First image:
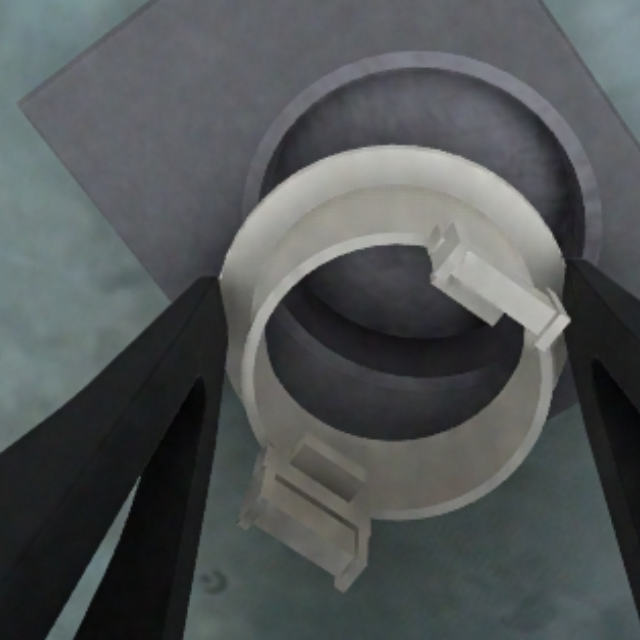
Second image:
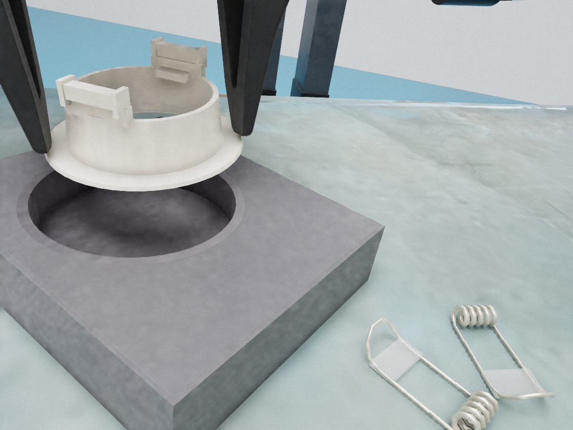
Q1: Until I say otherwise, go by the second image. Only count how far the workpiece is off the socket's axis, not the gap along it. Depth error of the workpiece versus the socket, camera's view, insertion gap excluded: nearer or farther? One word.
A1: farther

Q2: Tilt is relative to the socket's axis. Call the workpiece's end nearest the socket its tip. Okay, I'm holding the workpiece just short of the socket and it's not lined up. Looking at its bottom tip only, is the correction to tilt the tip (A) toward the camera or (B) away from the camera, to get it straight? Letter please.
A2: A

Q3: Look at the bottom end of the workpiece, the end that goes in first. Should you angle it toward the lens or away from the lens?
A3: toward

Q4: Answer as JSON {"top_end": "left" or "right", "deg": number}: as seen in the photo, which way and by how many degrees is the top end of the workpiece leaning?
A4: {"top_end": "left", "deg": 4}

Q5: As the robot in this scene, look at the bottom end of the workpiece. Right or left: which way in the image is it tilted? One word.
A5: right

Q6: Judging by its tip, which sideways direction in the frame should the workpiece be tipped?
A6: Left

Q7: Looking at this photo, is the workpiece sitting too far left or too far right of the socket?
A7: It's sitting too far right.

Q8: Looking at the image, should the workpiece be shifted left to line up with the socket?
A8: Yes
